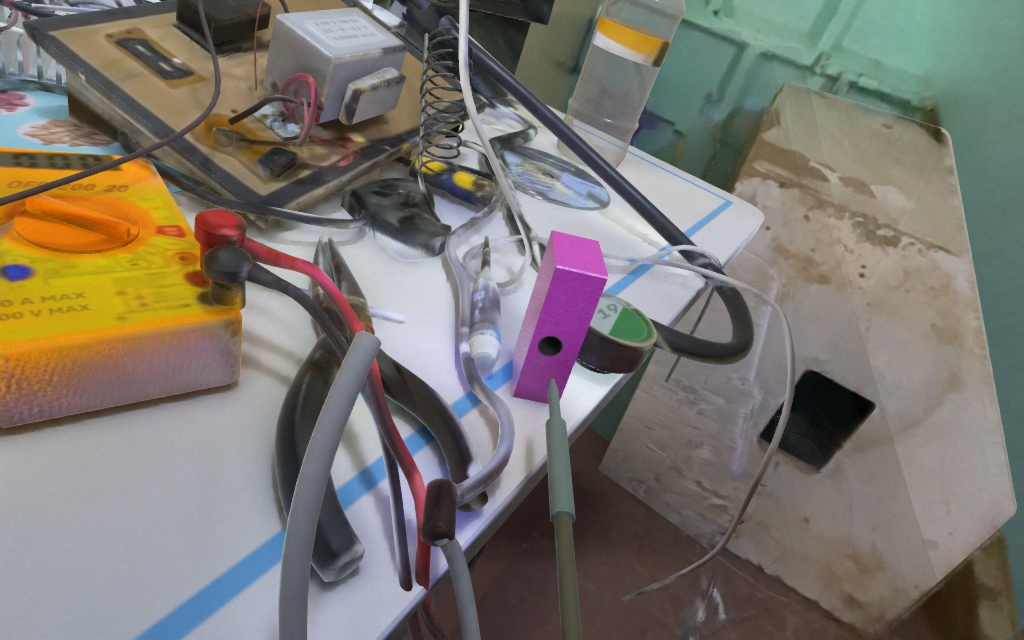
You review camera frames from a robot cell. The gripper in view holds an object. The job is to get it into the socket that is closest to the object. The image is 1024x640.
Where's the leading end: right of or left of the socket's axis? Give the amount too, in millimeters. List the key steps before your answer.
Leading end at (552, 379), socket at (550, 346)
Gap along the axis ≈ 22.2 mm
Pushed straight in, it lands at (549, 346)
Its miss has a component of 0.6 px left
Scale that way ≈ 2.35 px/mm
Offset = 0.6 / 2.35 = 0.3 mm
So: 0.3 mm left
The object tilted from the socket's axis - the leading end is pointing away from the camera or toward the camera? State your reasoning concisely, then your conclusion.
Leading end at (552, 379)
50 mm back along its center line: (559, 471)
If it were straight, that would be at (560, 478)
The difference has a component of 6.2 px toward the camera
At about 2.15 px/mm, that's 6.2 / 2.15 = 2.9 mm
Its rear end leans asin(2.9 / 50) = 3° that way, so its leading end points away from the camera
So: away
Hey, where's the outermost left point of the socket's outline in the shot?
(538, 347)
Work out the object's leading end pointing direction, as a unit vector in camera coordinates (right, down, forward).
[0.02, -0.50, 0.87]
